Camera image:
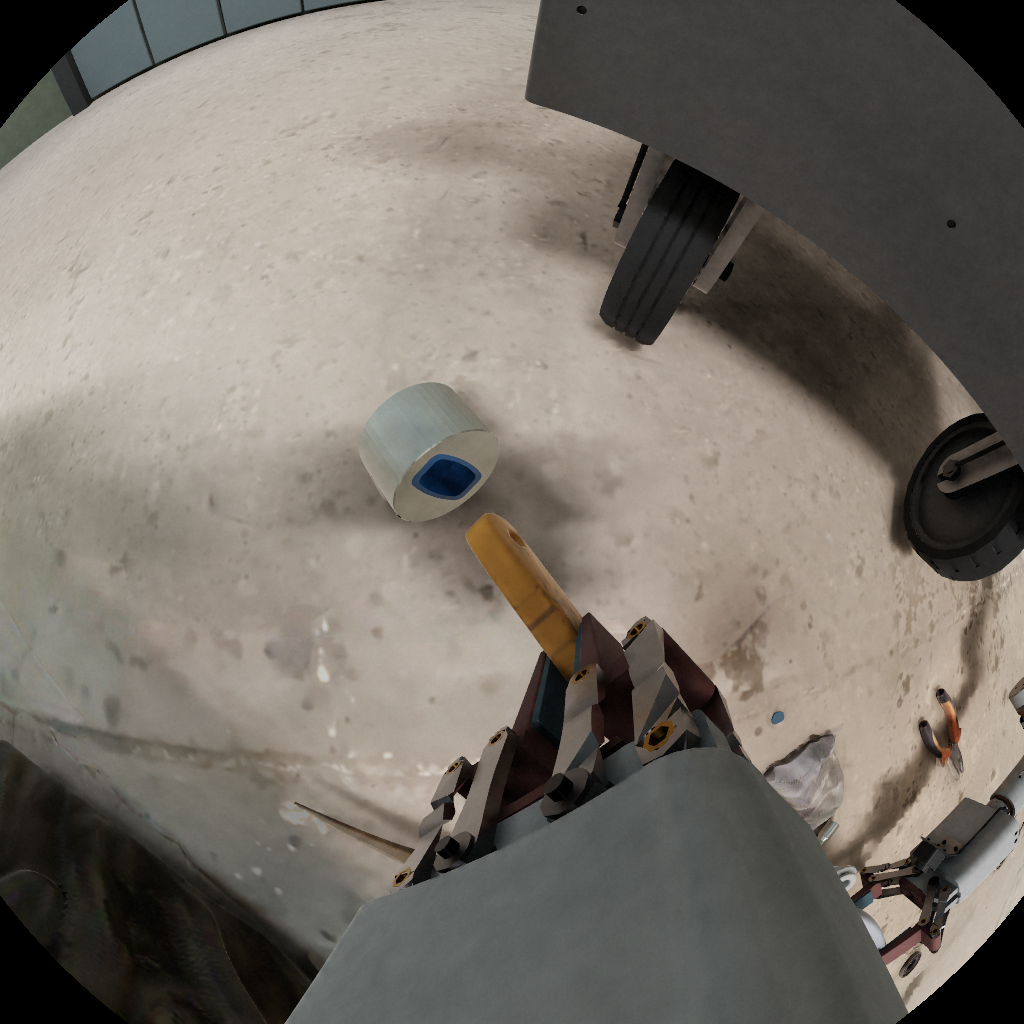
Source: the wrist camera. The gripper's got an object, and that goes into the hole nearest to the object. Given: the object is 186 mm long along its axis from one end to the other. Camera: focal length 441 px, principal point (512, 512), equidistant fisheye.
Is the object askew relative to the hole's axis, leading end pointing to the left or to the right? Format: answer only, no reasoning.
right
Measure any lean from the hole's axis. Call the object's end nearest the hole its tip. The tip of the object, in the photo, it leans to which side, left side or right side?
right
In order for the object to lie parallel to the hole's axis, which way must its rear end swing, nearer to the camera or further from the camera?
further
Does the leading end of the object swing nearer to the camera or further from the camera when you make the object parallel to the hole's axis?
nearer
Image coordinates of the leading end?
(485, 525)
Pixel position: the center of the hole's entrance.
(449, 479)
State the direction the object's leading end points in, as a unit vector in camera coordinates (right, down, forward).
[-0.52, -0.67, 0.53]
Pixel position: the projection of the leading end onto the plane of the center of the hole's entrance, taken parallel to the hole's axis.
(448, 478)
